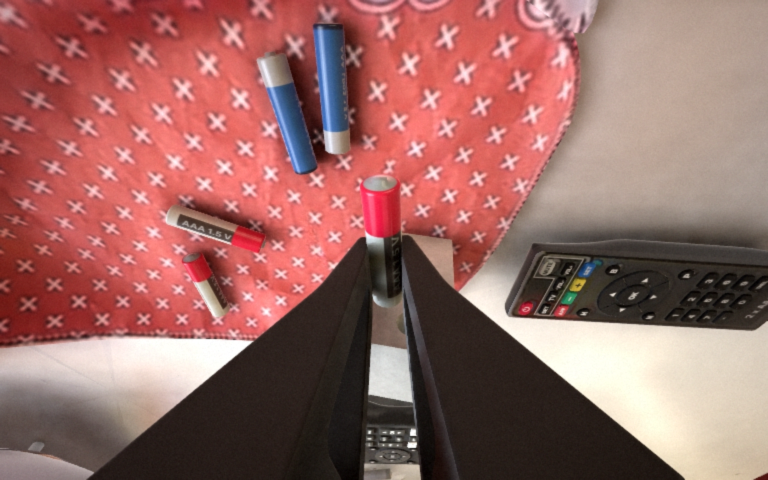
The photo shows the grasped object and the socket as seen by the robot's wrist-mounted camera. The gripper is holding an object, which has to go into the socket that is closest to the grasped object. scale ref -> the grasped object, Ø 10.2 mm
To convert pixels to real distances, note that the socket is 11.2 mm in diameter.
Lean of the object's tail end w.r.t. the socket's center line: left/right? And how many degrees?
7° left
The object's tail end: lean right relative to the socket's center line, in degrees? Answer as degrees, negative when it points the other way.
-7
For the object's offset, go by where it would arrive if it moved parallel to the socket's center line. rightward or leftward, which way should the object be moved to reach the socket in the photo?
rightward
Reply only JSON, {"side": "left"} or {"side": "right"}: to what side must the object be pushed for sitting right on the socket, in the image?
{"side": "right"}
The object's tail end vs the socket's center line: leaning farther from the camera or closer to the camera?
Closer
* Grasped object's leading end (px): [388, 296]
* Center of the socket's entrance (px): [411, 323]
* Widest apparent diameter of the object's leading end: 30 px
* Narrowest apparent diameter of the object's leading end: 23 px
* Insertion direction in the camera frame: [-0.07, 0.80, 0.59]
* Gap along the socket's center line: 1.21 cm
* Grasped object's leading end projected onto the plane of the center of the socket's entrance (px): [385, 319]
